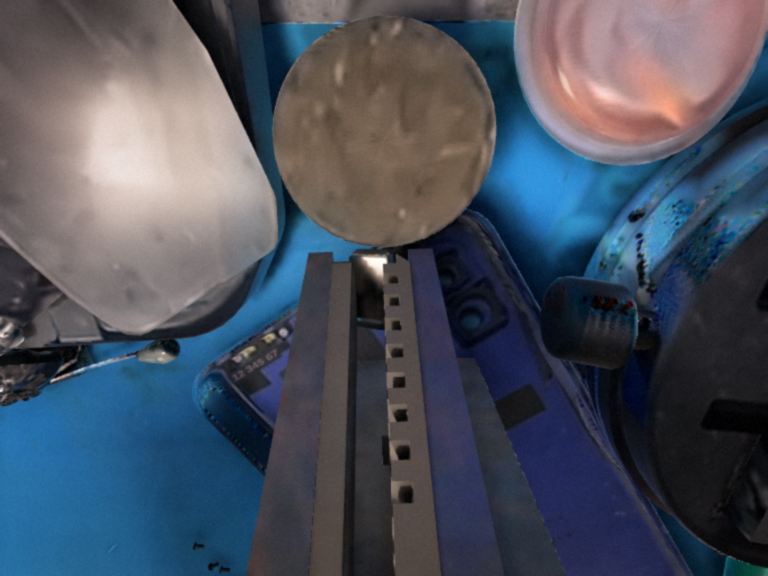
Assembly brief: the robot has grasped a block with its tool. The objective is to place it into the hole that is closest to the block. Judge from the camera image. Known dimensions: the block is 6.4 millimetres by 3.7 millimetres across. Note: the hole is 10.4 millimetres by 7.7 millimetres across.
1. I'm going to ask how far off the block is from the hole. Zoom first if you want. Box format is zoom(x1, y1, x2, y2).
zoom(250, 160, 630, 540)
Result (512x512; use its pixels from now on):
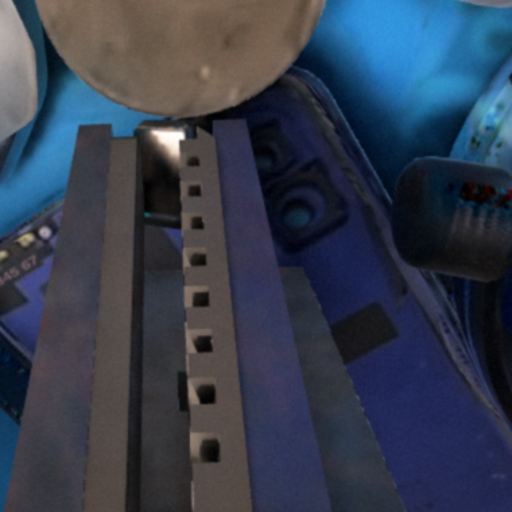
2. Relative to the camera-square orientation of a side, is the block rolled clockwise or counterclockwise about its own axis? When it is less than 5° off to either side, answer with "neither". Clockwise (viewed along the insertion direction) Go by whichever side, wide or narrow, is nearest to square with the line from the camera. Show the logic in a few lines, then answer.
Across its leading end, its midline runs from (141,221) to (192,225)
Square to the camera, that would run from (140,223) to (192,222)
So it's rolled about 14° clockwise
So: clockwise
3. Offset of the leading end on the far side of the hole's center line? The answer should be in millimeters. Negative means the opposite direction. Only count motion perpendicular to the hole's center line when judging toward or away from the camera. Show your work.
Leading end at (166,223), hole at (216,389)
Gap along the axis ≈ 24.3 mm
Pushed straight in, it lands at (172,382)
Its miss has a component of 7.4 px to the far side
Scale that way ≈ 5.14 px/mm
Offset = 7.4 / 5.14 = 1.4 mm
So: 1.4
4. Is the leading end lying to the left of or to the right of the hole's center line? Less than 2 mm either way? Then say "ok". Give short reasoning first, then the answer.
Leading end at (166,223), hole at (216,389)
Gap along the axis ≈ 24.3 mm
Pushed straight in, it lands at (172,382)
Its miss has a component of 43.9 px left
Scale that way ≈ 7.34 px/mm
Offset = 43.9 / 7.34 = 6.0 mm
So: left
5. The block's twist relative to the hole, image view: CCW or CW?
CW
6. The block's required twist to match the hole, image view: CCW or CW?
CCW
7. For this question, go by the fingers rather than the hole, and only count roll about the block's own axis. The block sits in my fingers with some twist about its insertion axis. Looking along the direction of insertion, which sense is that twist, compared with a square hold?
Clockwise
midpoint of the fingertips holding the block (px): (164,167)
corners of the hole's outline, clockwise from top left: (177,371), (251,369), (258,409), (177,411)
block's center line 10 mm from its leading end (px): (164,145)
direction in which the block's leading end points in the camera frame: [0.02, 0.94, 0.34]
